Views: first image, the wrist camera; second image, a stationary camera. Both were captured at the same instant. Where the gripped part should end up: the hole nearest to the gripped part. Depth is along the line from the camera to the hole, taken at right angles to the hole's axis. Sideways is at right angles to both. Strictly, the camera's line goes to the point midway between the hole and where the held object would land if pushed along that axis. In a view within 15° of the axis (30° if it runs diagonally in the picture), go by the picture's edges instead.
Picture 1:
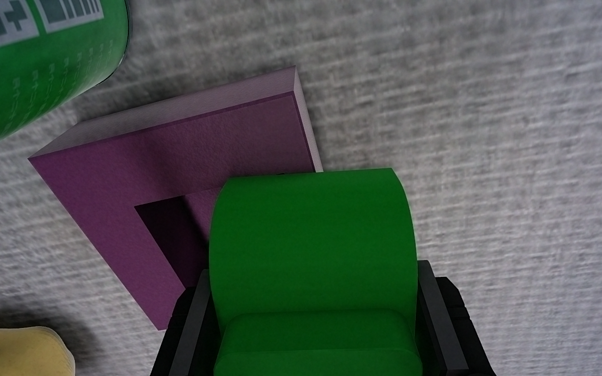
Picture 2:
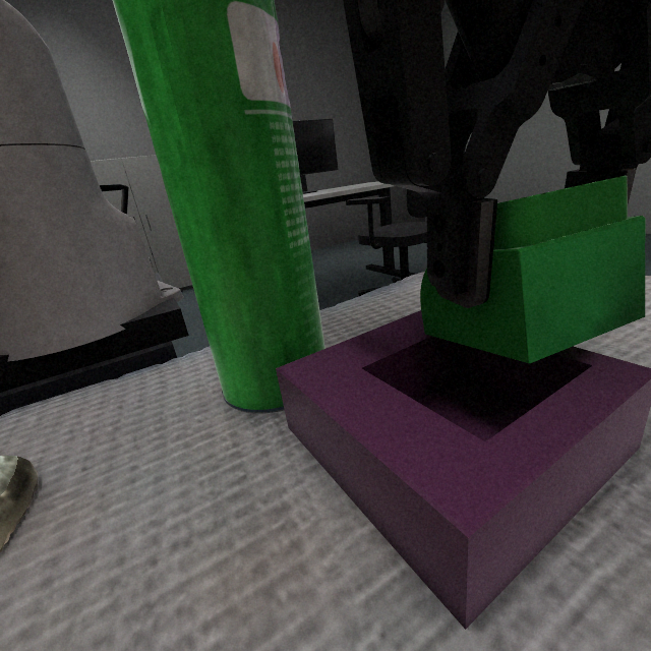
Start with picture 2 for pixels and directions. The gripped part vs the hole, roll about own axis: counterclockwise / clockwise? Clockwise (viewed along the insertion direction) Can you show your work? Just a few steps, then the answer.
Across its leading end, its midline runs from (473, 317) to (591, 338)
Matched to the hole, that would run from (466, 320) to (599, 334)
So it's rolled about 10° clockwise
Final answer: Clockwise
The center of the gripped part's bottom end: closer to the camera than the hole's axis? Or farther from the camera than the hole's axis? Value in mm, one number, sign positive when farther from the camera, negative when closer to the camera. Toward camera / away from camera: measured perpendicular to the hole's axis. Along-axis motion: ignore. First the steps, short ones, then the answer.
Picture 2: leading end at (522, 326), hole at (468, 367)
Picture 1: leading end at (314, 240), hole at (233, 246)
Let g be the gap along the axis, d the offset away from picture 2's camera, and s the offset to the right in picture 2
s ≈ 19.3 mm
In picture 2 it looks 19.1 mm out along the axis: 0.87 g + 0.5 d - 0.04 s = 19.1
In picture 1 it looks -9.0 mm out along the axis: 0.69 g - 0.65 d + 0.32 s = -9.0
Solving: g = 5.9 mm, d = 29.6 mm
Final answer: 29.6
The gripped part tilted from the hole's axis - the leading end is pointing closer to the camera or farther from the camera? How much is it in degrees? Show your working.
If it were straight, the gripped part would be seen about 66° from end-on
It's seen about 72° from end-on
Its tail end leans 72 - 66 = 6° farther from the camera, so its leading end points closer to the camera
Final answer: Closer, 6°
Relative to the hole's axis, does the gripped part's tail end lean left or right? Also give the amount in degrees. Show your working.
Leading end at (522, 326)
50 mm back along its center line: (512, 209)
If it were straight, that would be at (532, 207)
The difference has a component of 19.7 px left
At about 2.91 px/mm, that's 19.7 / 2.91 = 6.8 mm
Its tail end leans asin(6.8 / 50) = 8° that way, so its leading end points right
Final answer: Left, 8°
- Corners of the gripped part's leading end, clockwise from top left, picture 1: (228, 177), (392, 167), (389, 296), (249, 301)
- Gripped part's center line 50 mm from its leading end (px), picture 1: (314, 337)
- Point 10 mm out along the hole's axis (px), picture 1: (229, 263)
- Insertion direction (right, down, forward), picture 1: [0.01, -0.54, 0.84]
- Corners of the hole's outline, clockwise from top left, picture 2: (361, 368), (458, 323), (592, 365), (485, 442)
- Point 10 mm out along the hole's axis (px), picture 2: (469, 344)
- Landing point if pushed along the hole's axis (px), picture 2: (521, 338)
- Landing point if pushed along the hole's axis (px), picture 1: (313, 231)
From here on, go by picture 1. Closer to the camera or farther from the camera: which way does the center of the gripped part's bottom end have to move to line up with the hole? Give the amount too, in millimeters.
Farther, 13.0 mm
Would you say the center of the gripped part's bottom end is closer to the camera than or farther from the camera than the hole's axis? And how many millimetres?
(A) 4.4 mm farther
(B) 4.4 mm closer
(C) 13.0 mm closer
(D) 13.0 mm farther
C
